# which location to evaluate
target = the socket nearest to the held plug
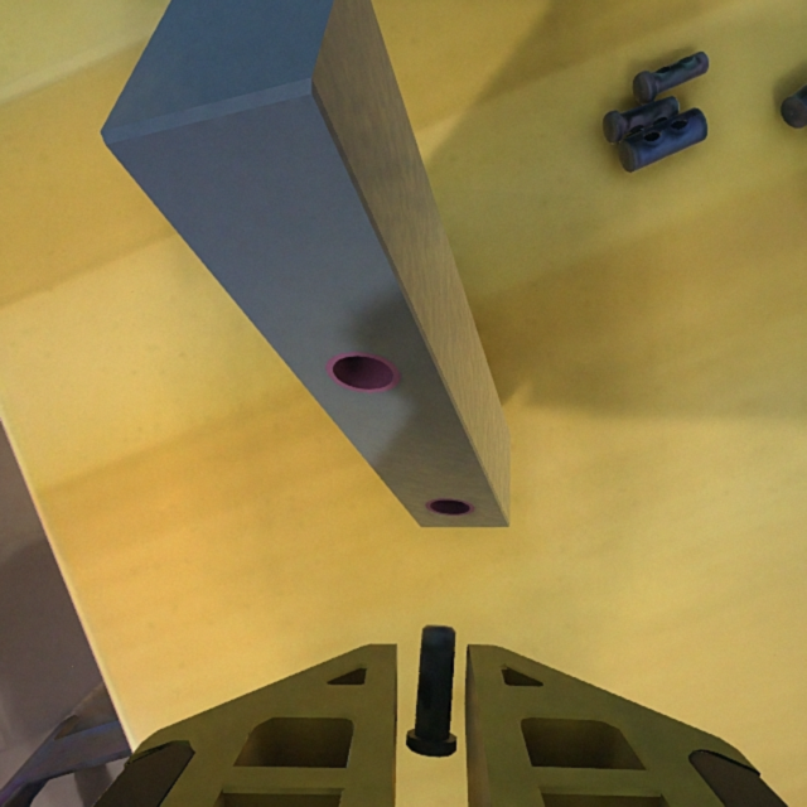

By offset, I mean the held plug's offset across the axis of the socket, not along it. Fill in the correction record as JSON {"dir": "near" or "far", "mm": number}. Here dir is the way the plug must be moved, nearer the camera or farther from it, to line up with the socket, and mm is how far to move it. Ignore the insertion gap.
{"dir": "near", "mm": 4}
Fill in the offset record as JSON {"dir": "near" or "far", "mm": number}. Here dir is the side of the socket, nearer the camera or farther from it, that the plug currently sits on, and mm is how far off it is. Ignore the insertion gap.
{"dir": "far", "mm": 4}
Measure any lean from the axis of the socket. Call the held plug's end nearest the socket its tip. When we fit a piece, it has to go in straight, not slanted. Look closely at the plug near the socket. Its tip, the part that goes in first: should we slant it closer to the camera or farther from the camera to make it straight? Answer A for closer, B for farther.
B
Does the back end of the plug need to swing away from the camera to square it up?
No
